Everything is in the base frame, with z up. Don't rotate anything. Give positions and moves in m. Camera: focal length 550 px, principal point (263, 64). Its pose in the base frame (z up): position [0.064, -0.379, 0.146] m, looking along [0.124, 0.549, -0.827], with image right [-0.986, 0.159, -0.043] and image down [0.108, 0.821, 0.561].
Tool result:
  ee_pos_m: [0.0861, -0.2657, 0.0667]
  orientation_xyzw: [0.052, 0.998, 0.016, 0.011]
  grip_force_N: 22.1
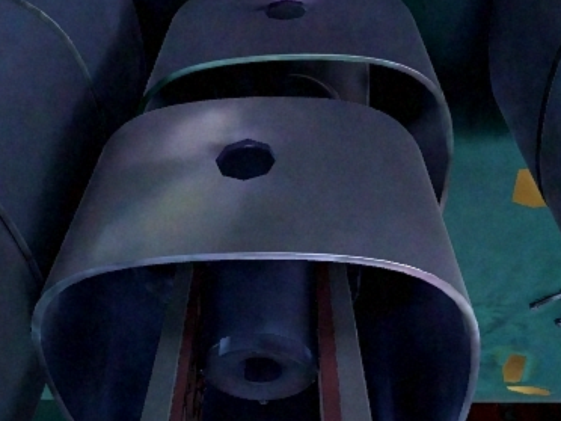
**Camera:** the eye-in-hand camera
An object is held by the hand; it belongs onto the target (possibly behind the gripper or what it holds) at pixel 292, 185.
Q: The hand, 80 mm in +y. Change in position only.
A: [0.0000, 0.0800, 0.0000]

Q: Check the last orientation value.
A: [0.052, 0.998, 0.016, 0.011]
